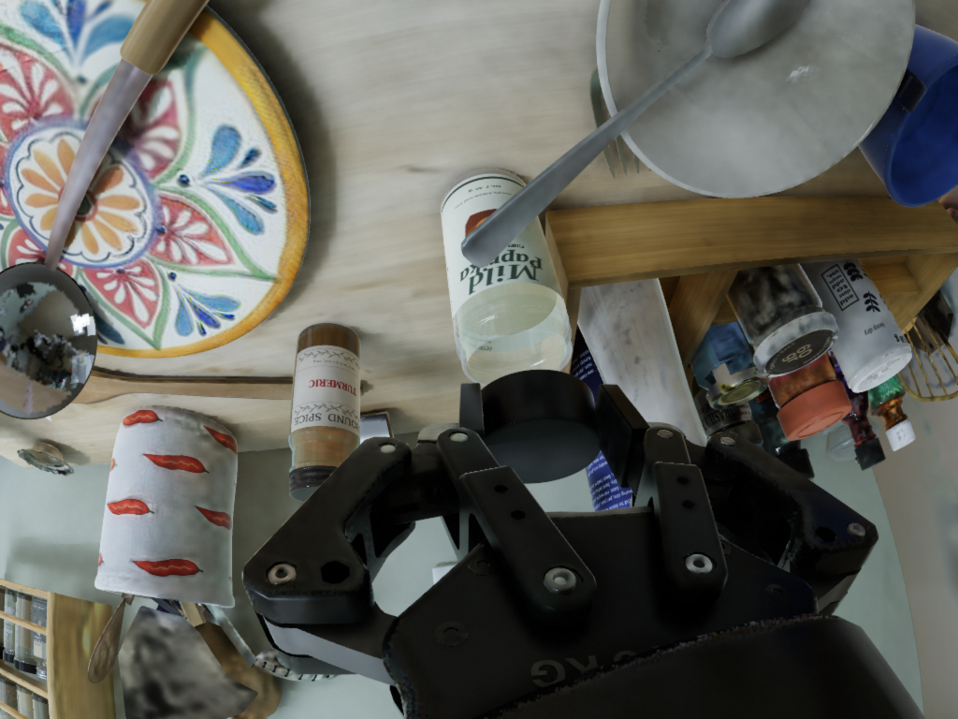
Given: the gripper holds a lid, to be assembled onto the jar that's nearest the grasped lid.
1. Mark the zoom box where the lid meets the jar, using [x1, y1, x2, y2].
[420, 310, 620, 510]
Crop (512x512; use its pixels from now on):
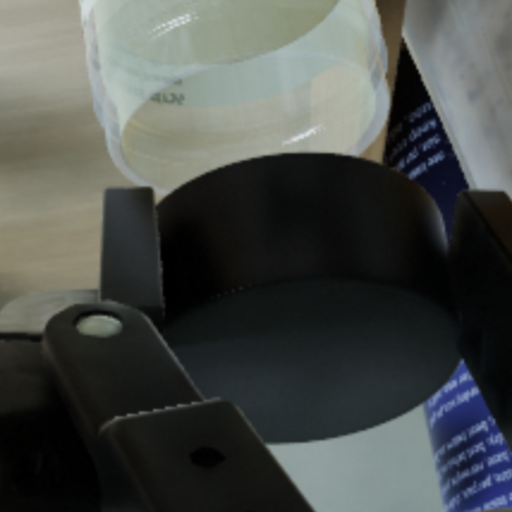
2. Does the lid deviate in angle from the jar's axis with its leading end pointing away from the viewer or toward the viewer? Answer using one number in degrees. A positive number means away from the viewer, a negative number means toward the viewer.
11
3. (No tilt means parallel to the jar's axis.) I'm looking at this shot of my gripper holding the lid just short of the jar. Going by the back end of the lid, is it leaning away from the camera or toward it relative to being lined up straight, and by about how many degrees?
Toward the camera, 11°
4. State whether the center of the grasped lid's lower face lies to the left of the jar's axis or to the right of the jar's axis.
right
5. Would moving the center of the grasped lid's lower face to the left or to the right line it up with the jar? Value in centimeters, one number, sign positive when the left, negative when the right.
0.2
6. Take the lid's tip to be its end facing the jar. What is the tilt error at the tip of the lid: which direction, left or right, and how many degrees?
Right, 4°
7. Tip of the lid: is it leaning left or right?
Right.
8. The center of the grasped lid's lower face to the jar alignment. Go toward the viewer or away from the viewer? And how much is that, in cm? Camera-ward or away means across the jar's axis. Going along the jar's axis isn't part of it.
1.2 cm toward
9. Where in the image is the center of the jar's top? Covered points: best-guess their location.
[251, 133]
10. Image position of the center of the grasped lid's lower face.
[287, 254]
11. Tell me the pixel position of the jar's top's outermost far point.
[264, 197]
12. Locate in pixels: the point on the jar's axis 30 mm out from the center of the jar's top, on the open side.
[285, 314]
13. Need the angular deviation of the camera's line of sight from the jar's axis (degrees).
60
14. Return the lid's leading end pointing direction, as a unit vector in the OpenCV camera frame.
[-0.02, -0.74, 0.67]
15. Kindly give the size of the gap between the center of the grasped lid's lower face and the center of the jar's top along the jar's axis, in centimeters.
1.6
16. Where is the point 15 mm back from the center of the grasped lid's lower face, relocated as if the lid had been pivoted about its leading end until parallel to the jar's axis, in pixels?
[305, 343]
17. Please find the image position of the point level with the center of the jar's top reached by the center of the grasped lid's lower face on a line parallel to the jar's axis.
[270, 166]
